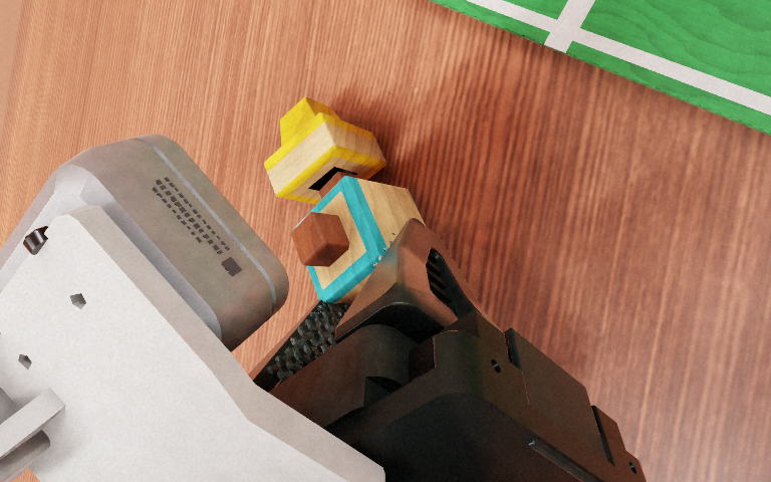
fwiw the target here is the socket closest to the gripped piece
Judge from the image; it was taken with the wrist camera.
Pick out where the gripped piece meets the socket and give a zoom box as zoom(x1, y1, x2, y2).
zoom(260, 110, 420, 270)
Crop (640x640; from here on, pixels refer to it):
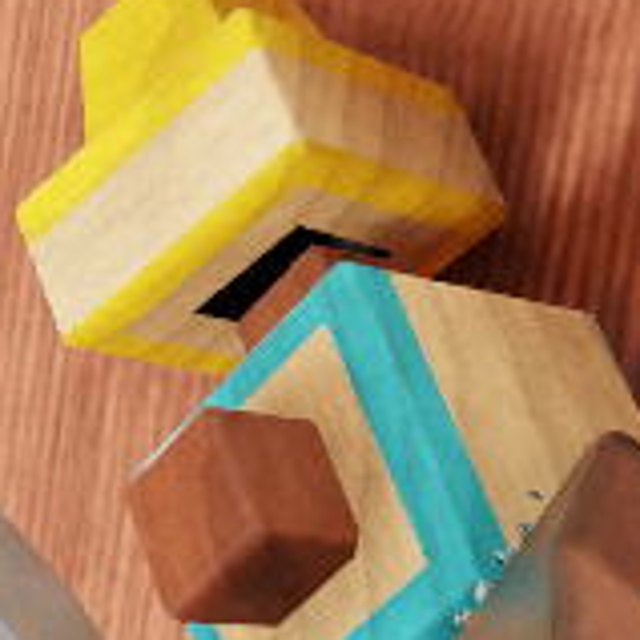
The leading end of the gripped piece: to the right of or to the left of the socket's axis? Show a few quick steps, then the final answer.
Leading end at (320, 289), socket at (295, 282)
Gap along the axis ≈ 1.8 mm
Pushed straight in, it lands at (313, 273)
Its miss has a component of 20.8 px to the right
Scale that way ≈ 10.92 px/mm
Offset = 20.8 / 10.92 = 1.9 mm
Answer: right
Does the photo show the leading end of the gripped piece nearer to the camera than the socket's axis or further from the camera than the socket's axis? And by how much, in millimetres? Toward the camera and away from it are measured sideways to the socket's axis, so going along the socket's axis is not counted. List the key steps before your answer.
Leading end at (320, 289), socket at (295, 282)
Gap along the axis ≈ 1.8 mm
Pushed straight in, it lands at (313, 273)
Its miss has a component of 1.2 px nearer to the camera
Scale that way ≈ 5.12 px/mm
Offset = 1.2 / 5.12 = 0.2 mm
Answer: nearer, 0.2 mm
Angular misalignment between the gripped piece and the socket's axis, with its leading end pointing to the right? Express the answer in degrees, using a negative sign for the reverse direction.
0
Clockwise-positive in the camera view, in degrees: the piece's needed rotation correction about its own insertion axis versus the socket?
7°
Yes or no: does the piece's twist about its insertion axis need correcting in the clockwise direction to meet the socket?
Yes
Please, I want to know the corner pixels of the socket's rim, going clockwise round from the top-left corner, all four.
(191, 313), (298, 224), (396, 252), (291, 335)
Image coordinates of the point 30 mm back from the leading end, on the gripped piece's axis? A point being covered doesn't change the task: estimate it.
(437, 564)
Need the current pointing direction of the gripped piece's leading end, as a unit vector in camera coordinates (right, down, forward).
[-0.37, -0.83, 0.42]
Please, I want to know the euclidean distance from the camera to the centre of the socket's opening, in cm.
20.8 cm
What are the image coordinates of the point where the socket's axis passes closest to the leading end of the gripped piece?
(301, 298)
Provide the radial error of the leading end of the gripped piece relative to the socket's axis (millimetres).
1.9 mm
